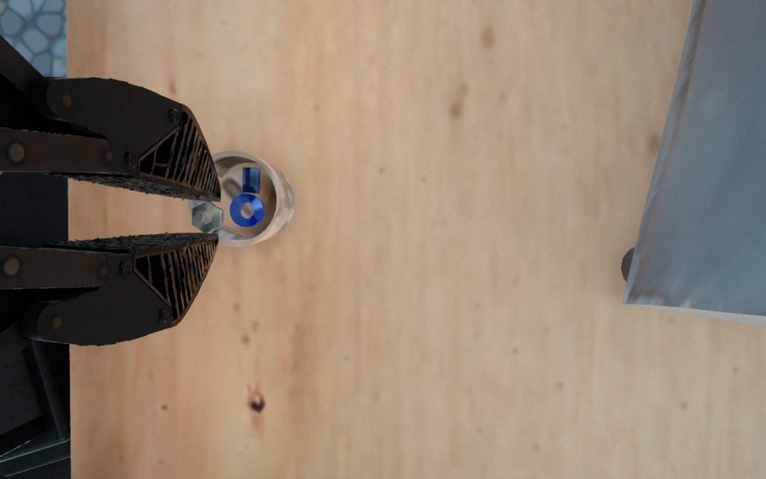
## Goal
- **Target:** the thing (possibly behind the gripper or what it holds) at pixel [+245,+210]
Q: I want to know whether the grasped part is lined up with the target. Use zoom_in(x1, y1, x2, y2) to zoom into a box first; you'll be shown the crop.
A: zoom_in(170, 180, 270, 280)
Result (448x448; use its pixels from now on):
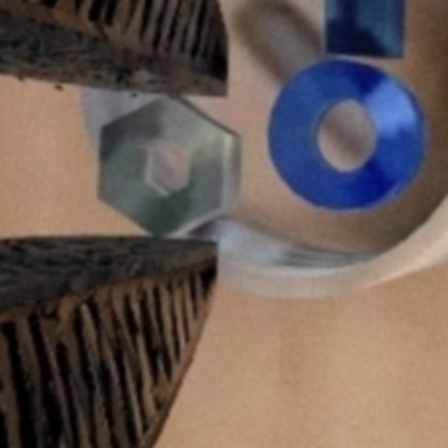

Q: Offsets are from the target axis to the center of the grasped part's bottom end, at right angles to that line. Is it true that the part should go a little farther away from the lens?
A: No

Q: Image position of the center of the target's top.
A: [340, 134]

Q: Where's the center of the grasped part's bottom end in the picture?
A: [180, 167]

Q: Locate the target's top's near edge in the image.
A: [413, 143]

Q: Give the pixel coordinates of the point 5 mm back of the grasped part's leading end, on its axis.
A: [161, 166]

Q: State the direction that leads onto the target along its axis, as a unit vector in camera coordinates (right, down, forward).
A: [0.07, -0.01, 1.00]

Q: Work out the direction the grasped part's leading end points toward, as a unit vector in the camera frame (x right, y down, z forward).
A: [-0.02, -0.03, 1.00]

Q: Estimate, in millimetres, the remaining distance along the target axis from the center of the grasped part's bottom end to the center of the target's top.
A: 27 mm

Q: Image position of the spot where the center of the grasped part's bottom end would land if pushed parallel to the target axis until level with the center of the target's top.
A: [289, 177]

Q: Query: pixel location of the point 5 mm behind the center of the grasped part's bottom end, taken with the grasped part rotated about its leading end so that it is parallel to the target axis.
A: [156, 165]
